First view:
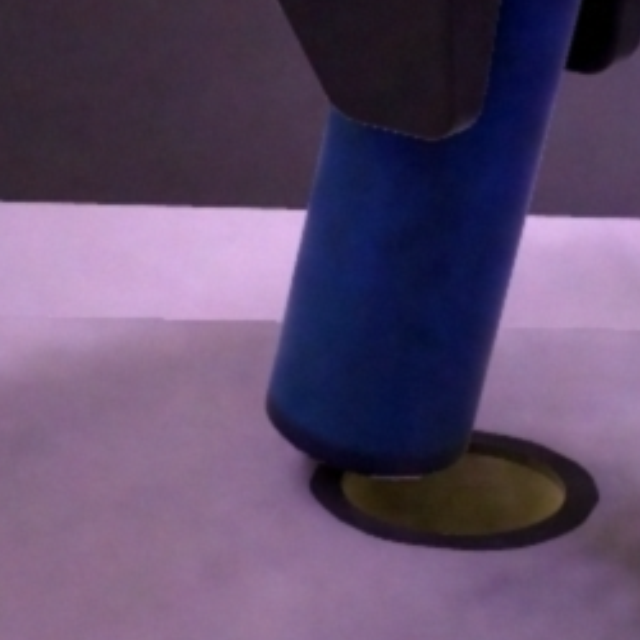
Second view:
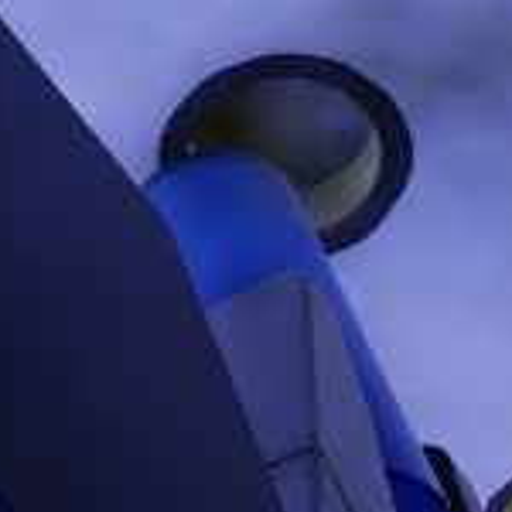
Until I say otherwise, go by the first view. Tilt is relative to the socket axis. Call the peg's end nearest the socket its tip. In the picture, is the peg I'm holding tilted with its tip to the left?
Yes
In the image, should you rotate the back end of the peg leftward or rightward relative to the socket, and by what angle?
Leftward, 9.3°
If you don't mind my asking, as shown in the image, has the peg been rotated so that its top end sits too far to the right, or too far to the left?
Its top end sits 9.3° too far to the right.
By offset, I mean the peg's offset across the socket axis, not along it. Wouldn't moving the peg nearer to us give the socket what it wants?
Yes
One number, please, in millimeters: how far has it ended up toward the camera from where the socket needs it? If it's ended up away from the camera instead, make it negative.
-4.3 mm
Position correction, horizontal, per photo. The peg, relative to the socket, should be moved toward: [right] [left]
Right
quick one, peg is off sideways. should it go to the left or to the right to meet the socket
to the right
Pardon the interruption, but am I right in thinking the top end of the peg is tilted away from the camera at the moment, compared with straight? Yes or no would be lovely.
No
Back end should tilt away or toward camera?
away
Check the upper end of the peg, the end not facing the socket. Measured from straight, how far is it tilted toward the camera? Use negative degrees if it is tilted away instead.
7.3°
